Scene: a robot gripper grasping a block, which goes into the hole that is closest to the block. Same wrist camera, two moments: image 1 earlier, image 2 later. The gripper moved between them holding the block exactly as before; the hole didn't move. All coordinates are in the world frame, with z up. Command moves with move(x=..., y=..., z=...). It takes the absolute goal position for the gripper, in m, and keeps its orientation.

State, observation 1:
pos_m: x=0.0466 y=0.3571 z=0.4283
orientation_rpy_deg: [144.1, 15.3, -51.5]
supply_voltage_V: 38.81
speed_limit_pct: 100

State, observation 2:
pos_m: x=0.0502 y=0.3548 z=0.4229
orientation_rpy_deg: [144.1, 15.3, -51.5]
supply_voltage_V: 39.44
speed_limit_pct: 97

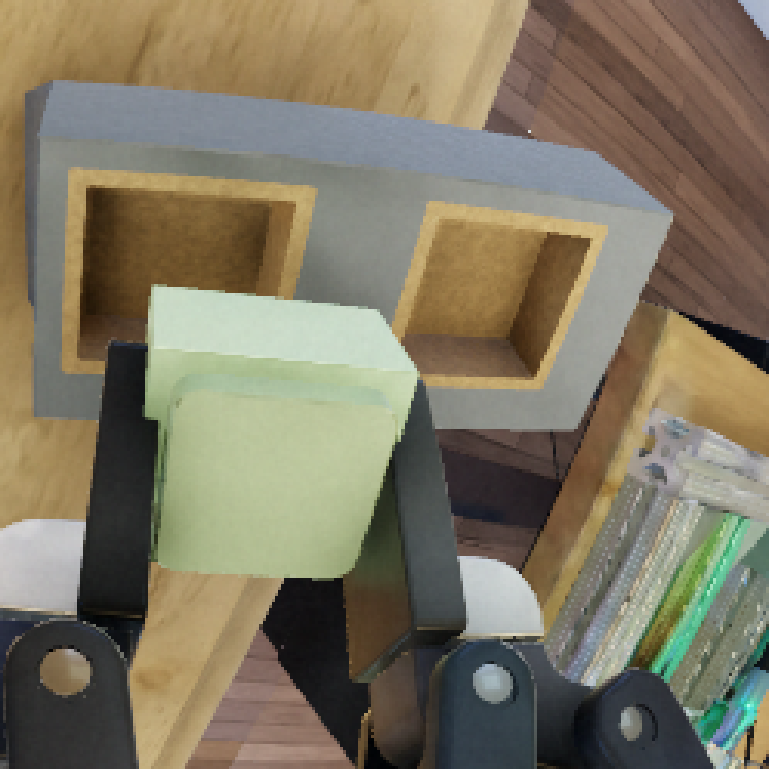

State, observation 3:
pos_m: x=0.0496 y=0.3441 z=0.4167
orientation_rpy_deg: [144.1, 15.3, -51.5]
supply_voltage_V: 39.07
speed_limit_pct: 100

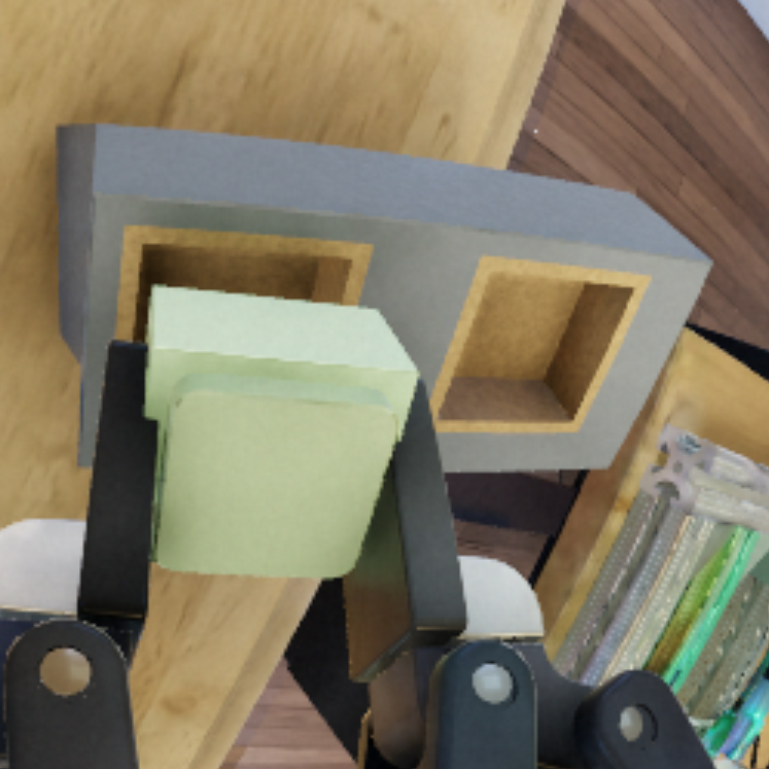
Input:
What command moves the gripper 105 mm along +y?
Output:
move(x=0.0496, y=0.4491, z=0.4167)
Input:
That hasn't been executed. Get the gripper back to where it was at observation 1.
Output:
move(x=0.0466, y=0.3571, z=0.4283)
